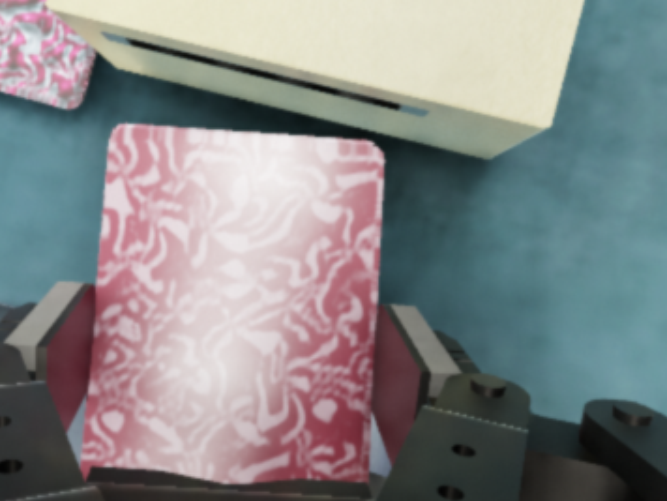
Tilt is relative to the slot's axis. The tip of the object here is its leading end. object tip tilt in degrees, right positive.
-10

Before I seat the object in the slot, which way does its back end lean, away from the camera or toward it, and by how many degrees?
Toward the camera, by 7 degrees.
